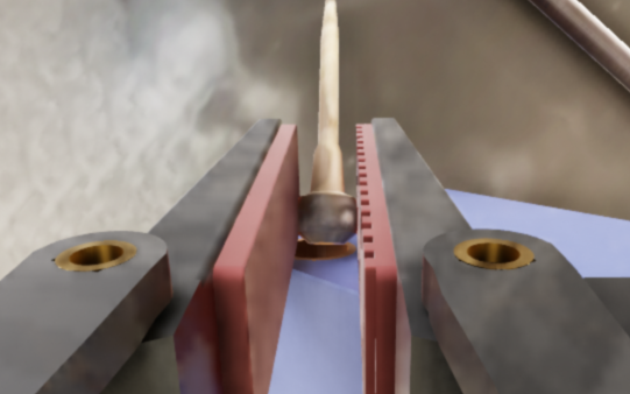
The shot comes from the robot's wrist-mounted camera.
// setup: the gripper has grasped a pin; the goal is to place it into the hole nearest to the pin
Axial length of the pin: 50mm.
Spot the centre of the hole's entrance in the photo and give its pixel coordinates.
(315, 248)
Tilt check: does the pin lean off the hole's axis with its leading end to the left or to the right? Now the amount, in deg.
left, 2 deg
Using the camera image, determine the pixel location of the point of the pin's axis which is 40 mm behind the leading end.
(329, 44)
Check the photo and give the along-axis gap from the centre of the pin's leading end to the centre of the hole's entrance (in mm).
2 mm
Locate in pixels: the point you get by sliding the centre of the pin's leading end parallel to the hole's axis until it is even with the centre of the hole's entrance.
(326, 255)
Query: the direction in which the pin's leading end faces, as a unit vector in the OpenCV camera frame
[-0.02, 1.00, -0.06]
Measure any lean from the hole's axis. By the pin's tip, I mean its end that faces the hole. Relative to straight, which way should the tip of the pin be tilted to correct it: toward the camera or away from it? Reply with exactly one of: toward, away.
away
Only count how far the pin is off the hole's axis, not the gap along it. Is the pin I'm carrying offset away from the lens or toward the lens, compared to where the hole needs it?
It's offset toward the lens.
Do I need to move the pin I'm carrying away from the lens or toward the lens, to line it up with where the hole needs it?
I need to move it away from the lens.
